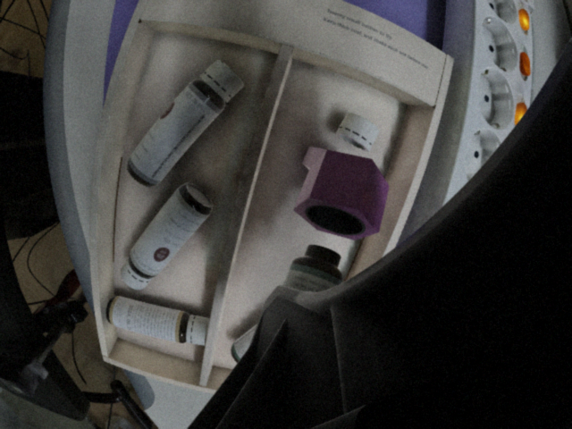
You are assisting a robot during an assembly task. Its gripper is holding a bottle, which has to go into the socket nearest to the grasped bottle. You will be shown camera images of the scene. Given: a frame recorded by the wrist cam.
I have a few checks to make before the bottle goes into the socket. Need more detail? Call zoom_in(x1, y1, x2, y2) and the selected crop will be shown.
zoom_in(270, 160, 410, 300)
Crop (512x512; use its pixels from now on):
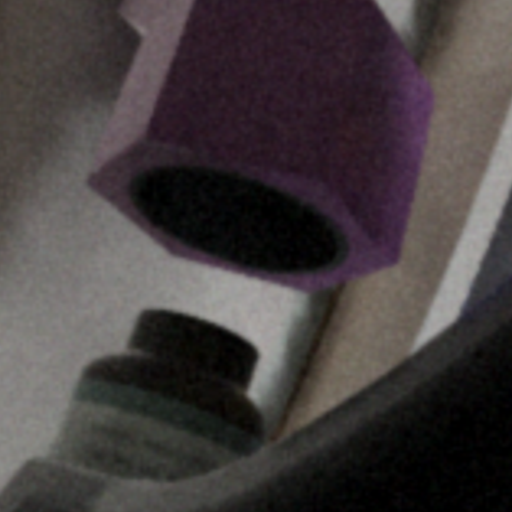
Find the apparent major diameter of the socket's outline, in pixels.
208 px
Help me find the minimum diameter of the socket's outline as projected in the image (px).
80 px
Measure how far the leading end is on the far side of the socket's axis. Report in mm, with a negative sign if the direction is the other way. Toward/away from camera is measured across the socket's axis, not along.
5.8
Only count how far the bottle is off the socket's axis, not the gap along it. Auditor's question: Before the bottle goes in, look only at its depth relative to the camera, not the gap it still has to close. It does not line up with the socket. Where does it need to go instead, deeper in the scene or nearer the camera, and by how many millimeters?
Nearer the camera, 5.8 mm
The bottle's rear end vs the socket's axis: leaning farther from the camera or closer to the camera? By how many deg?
0°
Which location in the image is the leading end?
[197, 336]
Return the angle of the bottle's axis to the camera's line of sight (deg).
75°
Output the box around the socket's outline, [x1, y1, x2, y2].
[139, 171, 338, 270]
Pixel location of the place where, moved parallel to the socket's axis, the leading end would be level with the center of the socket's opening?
[230, 240]
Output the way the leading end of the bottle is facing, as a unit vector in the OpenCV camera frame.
[0.36, -0.87, 0.34]
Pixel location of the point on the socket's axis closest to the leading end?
[203, 325]
